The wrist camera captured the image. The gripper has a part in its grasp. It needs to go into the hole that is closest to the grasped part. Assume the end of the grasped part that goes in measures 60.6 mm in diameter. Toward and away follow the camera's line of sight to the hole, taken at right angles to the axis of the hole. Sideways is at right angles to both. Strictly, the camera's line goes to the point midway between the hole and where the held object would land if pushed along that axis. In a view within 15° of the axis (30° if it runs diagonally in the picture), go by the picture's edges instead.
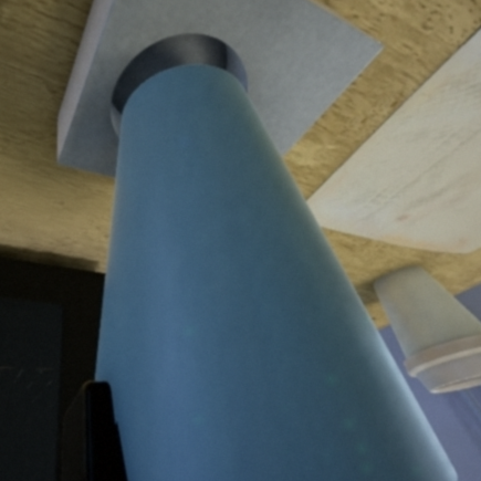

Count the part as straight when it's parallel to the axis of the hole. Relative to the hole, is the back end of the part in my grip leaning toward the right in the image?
No

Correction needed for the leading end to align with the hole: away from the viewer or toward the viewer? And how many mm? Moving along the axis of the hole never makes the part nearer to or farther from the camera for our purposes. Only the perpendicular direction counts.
0.1 mm away

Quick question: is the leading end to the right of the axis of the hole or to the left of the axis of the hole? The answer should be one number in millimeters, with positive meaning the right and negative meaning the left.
0.2

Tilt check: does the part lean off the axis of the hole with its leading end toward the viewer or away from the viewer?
toward

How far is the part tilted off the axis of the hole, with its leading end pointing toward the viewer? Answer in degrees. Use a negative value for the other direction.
11

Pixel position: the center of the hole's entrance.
(179, 107)

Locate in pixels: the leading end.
(182, 114)

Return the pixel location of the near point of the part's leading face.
(161, 68)

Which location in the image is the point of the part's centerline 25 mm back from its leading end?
(191, 161)

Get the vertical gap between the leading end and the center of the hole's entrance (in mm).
6.0

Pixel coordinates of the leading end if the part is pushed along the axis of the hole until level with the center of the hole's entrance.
(179, 106)

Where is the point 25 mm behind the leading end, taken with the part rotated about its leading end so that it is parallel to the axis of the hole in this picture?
(196, 150)

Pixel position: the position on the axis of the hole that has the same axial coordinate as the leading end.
(182, 114)

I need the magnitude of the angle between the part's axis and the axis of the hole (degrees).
14
